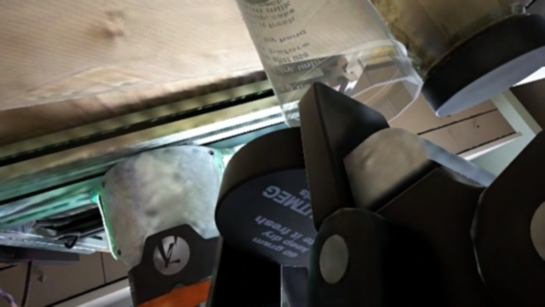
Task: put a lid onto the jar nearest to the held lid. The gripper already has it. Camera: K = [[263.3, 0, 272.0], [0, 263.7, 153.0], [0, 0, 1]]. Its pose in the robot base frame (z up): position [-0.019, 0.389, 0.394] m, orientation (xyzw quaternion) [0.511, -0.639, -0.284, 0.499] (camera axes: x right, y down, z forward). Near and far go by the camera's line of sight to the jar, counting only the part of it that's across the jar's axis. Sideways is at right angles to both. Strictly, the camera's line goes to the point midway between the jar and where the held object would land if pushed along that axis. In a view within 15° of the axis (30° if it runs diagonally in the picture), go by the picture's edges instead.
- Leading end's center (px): [305, 189]
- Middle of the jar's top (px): [358, 120]
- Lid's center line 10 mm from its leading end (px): [306, 217]
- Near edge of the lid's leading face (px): [276, 128]
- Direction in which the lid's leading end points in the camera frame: [0.04, -0.69, 0.72]
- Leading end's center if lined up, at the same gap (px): [381, 162]
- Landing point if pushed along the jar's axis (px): [285, 144]
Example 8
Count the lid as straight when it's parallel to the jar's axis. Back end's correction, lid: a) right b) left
a
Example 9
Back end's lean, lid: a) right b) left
b
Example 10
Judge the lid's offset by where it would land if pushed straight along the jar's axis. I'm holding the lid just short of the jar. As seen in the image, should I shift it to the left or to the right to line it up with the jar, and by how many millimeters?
To the right, 25.0 mm
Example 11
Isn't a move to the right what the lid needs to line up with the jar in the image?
Yes
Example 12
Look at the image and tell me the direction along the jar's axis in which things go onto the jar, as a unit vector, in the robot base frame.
[0.00, 0.00, -1.00]
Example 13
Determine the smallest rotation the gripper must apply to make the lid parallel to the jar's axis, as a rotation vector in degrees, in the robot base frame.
[22, -25, 0]
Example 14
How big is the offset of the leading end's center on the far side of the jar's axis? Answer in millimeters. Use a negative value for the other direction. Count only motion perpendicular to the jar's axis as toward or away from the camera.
-10.5
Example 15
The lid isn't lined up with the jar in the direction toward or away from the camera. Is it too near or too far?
Too near
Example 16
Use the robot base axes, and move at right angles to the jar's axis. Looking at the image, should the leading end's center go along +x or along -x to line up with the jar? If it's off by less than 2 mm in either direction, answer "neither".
neither
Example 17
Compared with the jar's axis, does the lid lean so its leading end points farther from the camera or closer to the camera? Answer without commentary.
Farther
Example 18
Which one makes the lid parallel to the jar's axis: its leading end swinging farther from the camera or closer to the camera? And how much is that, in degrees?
32° closer
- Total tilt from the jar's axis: 33°
